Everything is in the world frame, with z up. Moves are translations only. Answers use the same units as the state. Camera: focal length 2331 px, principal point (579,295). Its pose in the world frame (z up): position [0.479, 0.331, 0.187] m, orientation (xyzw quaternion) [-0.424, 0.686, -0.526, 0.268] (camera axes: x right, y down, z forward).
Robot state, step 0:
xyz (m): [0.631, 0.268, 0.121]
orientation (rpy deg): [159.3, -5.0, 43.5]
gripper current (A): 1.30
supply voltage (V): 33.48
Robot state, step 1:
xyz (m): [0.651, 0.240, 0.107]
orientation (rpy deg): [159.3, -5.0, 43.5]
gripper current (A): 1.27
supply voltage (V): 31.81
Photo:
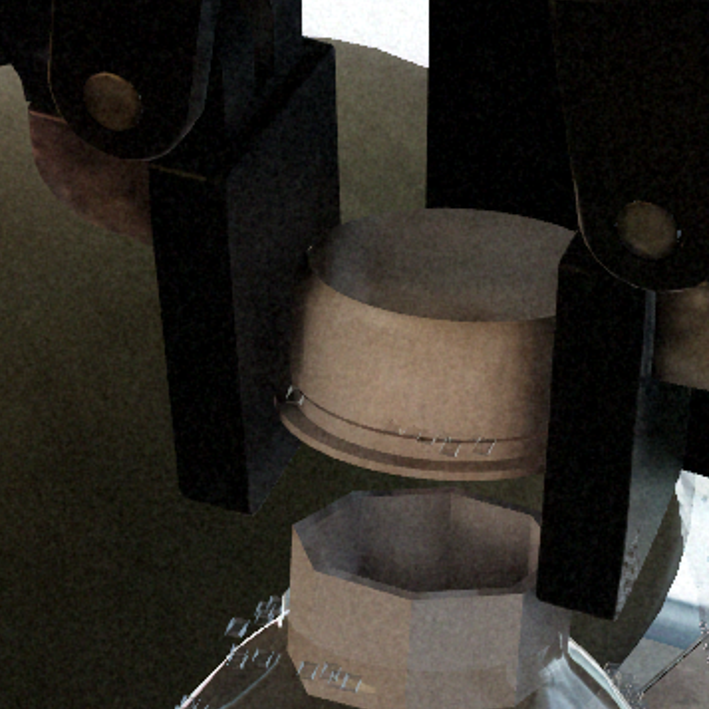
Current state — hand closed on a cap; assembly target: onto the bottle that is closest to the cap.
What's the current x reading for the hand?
0.651
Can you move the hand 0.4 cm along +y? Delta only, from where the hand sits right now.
[0.000, 0.004, 0.000]
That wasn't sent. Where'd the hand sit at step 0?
[0.631, 0.268, 0.121]
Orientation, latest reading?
[159.3, -5.0, 43.5]
